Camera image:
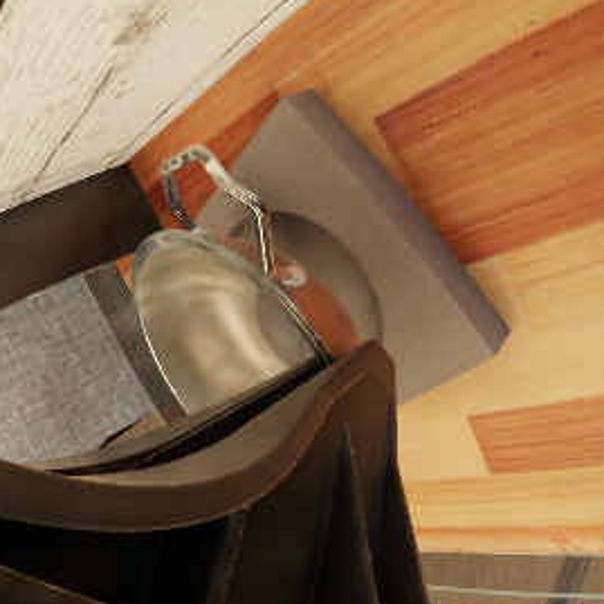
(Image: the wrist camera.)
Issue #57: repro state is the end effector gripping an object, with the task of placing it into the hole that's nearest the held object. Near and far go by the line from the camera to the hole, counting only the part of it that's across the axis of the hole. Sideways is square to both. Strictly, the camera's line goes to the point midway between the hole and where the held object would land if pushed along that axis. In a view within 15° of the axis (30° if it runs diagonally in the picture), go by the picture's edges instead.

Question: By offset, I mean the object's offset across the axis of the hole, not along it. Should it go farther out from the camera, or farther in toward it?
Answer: Farther out from the camera, 29 mm.
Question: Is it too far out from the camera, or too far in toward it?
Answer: Too far in toward the camera, 29 mm.
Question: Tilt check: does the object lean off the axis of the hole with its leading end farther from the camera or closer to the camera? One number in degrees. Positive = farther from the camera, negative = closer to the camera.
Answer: -10
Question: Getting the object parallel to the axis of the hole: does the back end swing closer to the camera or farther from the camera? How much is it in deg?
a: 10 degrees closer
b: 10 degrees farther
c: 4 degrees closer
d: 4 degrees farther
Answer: a
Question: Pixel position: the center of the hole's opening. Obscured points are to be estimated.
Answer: [293, 307]
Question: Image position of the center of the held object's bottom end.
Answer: [299, 333]
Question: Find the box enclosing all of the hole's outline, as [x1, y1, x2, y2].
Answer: [217, 211, 383, 393]
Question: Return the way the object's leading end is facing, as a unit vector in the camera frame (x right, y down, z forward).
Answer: [0.71, -0.53, 0.47]
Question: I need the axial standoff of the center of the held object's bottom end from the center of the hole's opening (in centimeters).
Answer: 3.2
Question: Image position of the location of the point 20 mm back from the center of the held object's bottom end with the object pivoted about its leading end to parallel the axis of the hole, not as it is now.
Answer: [260, 364]
